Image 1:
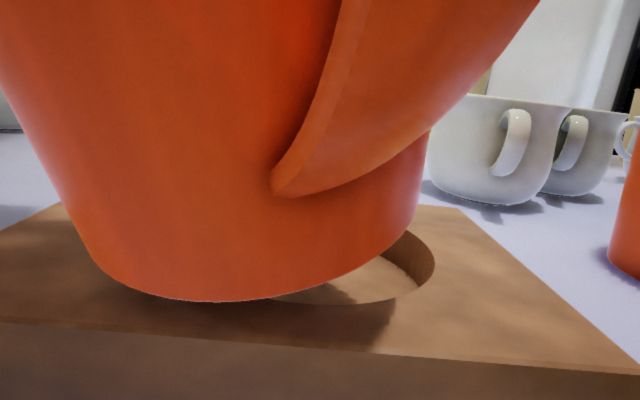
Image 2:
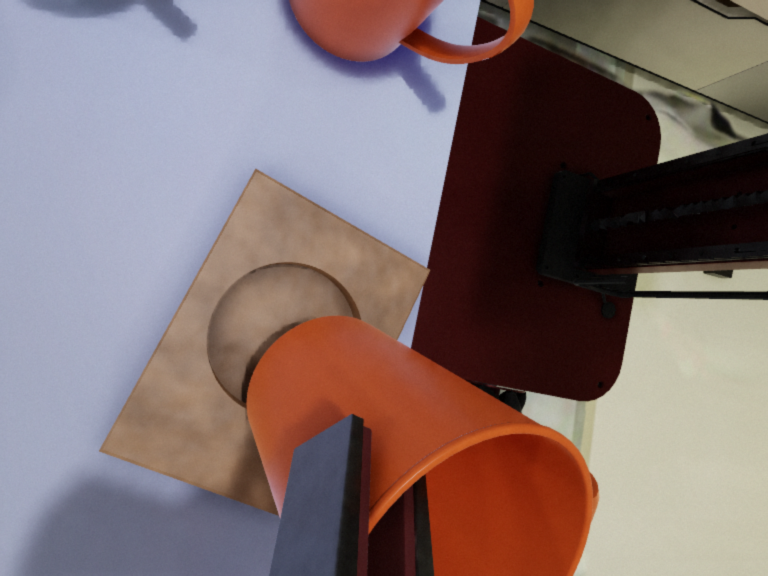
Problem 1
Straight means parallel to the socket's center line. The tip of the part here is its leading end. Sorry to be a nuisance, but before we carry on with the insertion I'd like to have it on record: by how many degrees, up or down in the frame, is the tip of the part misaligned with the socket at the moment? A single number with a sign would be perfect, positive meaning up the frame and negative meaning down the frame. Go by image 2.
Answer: +15.5°
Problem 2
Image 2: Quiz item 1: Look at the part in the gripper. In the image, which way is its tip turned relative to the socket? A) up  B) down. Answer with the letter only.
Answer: A
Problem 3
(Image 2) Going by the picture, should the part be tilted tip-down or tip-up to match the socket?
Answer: tip-down
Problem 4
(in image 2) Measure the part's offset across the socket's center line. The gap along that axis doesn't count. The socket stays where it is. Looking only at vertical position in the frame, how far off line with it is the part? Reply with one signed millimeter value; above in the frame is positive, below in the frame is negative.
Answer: -20.4 mm
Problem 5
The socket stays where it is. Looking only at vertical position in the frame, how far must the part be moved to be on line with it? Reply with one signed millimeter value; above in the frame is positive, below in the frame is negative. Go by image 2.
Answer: +20.4 mm
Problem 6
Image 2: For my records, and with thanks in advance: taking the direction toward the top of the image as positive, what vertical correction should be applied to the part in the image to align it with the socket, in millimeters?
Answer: +20.4 mm
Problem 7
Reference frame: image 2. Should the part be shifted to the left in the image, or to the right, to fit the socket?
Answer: It should be shifted to the left.
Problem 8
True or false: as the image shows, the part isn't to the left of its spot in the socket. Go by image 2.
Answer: True
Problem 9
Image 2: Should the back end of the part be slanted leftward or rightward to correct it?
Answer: It should be slanted leftward.
